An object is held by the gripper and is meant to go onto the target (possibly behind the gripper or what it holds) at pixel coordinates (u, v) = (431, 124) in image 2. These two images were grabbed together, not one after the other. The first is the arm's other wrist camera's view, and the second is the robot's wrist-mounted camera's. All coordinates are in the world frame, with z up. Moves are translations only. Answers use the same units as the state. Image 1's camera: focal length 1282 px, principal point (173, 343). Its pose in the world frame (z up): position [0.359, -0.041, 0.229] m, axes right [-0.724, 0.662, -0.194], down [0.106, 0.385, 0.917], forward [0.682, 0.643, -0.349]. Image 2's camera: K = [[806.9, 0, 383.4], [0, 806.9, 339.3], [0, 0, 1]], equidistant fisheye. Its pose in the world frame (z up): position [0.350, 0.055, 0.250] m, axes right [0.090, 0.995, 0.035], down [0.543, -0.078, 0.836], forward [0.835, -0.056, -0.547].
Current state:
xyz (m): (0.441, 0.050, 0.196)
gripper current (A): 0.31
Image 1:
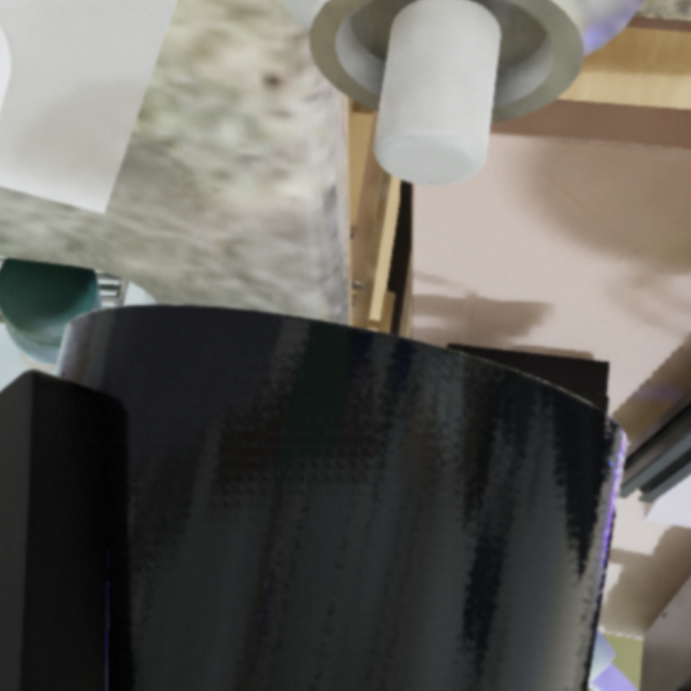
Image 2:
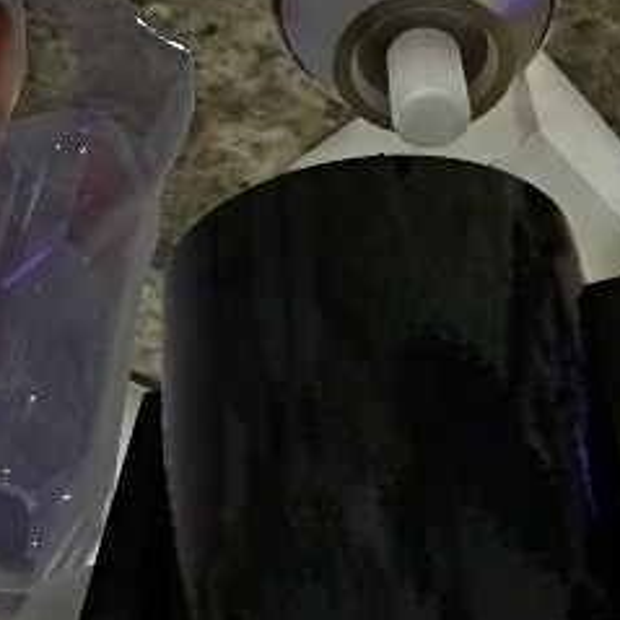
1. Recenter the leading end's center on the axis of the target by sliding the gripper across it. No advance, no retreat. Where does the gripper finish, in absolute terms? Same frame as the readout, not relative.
(0.442, 0.060, 0.196)
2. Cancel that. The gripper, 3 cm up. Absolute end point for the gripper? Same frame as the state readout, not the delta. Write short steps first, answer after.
Now at (0.441, 0.050, 0.196)
Move by (0.000, 0.000, 0.030)
x: 0.441 + 0.000 = 0.441
y: 0.050 + 0.000 = 0.050
z: 0.196 + 0.030 = 0.226
Answer: (0.441, 0.050, 0.226)
